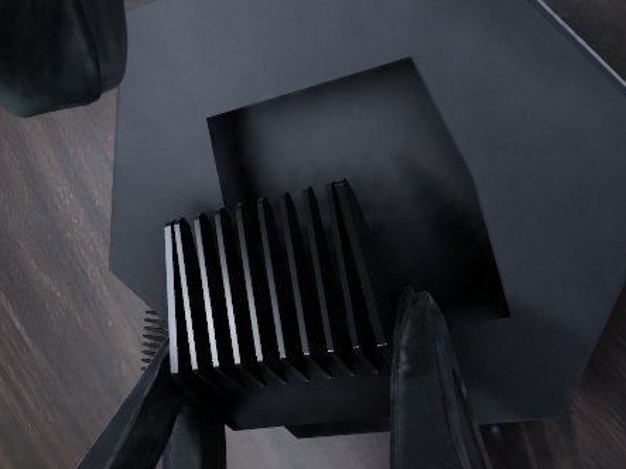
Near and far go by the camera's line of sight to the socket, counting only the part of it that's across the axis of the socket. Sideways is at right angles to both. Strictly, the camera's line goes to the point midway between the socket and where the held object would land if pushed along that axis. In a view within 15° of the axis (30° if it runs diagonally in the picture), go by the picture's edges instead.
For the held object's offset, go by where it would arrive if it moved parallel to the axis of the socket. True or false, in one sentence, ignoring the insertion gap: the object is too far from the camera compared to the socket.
True, it is too far from the camera.
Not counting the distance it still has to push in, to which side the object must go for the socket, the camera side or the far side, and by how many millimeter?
To the camera side, 21.5 mm.
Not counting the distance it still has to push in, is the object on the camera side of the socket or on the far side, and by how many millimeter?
On the far side, 21.5 mm.
